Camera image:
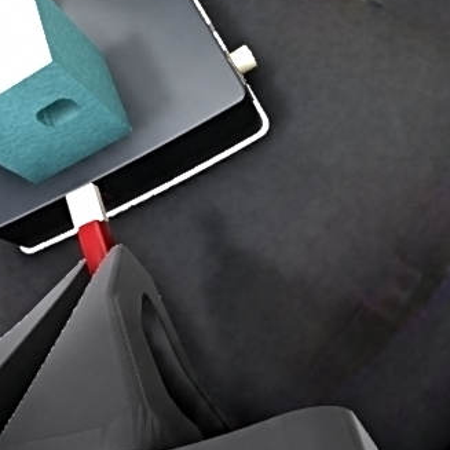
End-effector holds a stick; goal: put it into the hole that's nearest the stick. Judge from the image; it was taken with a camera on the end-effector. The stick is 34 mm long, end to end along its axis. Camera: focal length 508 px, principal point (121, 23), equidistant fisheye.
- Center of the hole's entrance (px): (58, 113)
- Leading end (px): (81, 190)
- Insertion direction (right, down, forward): [-0.30, -0.67, 0.68]
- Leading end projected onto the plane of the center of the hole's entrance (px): (60, 120)
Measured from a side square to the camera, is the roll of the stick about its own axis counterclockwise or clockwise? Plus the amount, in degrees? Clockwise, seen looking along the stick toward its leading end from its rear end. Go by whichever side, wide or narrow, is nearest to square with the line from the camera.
24 degrees counterclockwise
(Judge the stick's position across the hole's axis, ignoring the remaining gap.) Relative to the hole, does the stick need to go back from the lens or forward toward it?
Forward toward the lens, 3.9 mm.
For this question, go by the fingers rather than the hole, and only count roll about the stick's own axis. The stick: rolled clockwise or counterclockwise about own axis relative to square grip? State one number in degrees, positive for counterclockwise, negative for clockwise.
0
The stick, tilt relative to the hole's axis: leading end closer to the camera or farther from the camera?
Closer
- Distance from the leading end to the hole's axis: 3.9 mm
